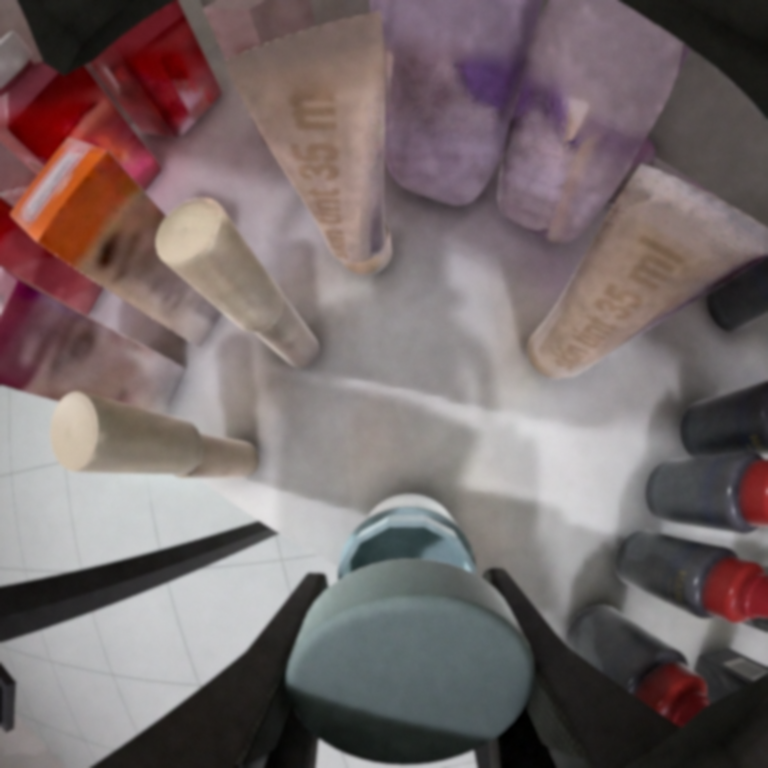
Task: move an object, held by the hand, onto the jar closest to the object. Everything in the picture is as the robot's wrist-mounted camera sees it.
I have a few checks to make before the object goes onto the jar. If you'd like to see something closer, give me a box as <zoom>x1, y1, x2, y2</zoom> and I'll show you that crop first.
<zoom>280, 438, 610, 768</zoom>
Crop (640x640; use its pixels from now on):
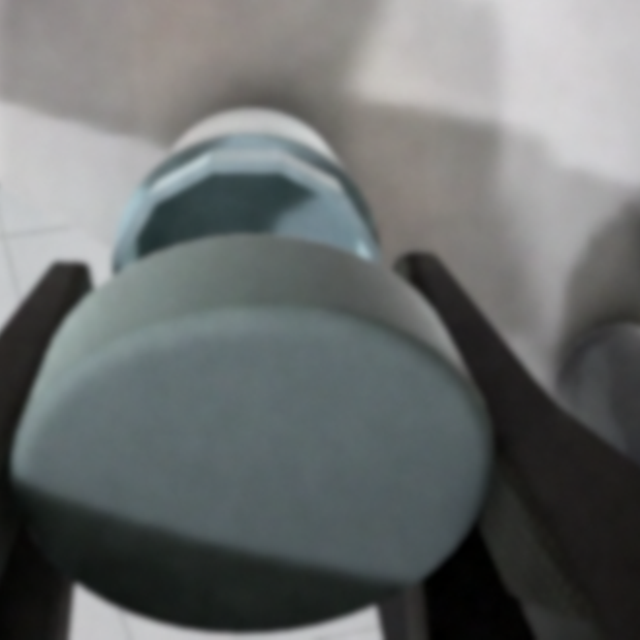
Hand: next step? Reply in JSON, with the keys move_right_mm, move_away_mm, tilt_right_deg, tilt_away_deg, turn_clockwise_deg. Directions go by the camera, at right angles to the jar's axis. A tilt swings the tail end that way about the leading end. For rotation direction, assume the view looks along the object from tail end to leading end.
{"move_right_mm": -1.0, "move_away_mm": -5.5, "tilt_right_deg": -3, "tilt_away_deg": -11, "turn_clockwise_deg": 0}
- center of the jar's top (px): (245, 290)
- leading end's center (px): (249, 406)
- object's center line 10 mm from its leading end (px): (253, 467)
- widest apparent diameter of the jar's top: 273 px
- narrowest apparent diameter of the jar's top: 247 px
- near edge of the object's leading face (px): (259, 228)
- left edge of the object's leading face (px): (44, 396)
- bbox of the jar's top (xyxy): [110, 160, 381, 408]
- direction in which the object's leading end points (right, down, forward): [0.02, 0.02, 1.00]
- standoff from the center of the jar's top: 24 mm
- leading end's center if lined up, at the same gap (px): (241, 359)
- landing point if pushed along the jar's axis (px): (251, 329)
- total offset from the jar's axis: 6 mm
